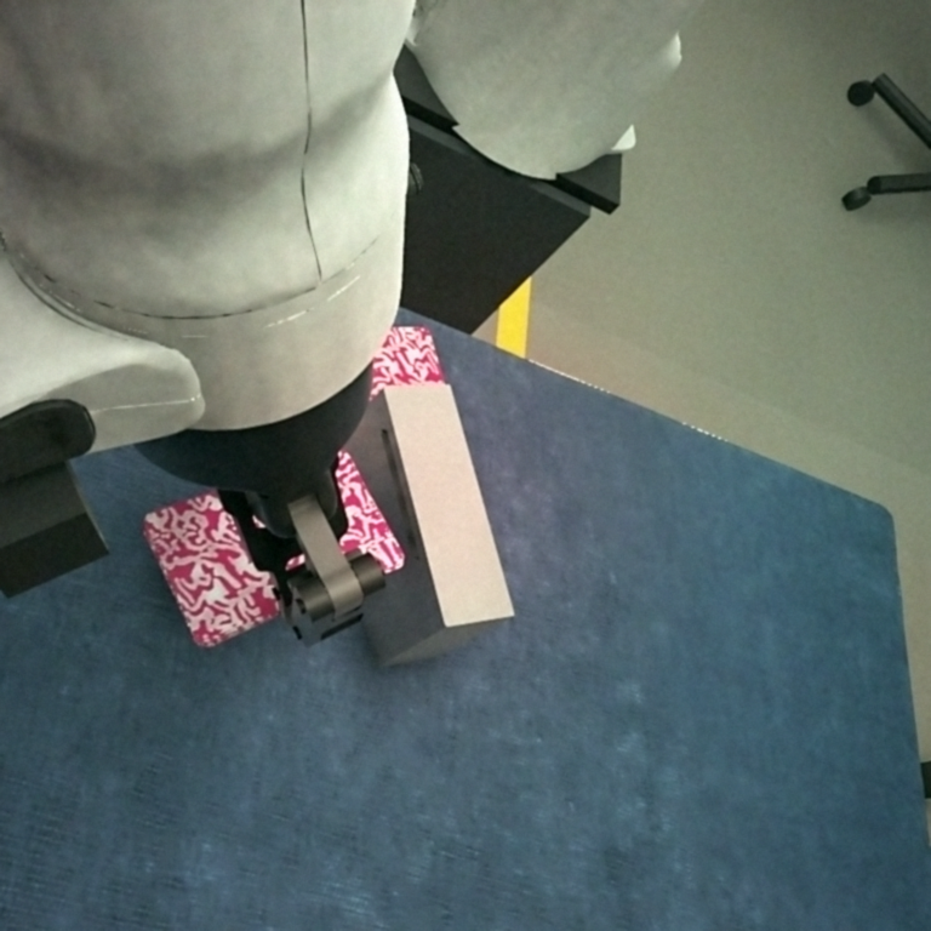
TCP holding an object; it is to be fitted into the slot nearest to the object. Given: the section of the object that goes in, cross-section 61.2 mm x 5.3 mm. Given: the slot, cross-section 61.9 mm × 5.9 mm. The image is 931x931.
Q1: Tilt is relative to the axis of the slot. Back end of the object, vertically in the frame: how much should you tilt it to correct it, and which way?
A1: 15°, up

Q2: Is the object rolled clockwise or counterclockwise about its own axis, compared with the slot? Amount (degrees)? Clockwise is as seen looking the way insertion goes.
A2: 11° counterclockwise

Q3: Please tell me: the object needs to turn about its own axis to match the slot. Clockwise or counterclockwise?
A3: clockwise

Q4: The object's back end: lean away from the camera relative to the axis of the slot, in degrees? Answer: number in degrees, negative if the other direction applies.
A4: 7

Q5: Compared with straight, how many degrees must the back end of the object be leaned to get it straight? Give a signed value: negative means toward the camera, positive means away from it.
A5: -7°

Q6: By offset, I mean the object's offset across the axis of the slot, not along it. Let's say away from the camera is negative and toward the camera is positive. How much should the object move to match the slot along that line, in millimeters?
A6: -7.0 mm

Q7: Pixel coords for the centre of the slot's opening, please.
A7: (399, 493)

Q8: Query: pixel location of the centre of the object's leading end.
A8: (374, 503)

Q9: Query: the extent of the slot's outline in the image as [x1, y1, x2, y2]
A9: [381, 429, 419, 560]

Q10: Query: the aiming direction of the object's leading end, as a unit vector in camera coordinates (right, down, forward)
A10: [0.84, -0.33, 0.42]

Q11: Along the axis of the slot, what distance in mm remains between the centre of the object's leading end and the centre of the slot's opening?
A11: 16.2 mm

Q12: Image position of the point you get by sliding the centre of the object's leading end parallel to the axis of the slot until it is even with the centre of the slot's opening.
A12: (408, 501)
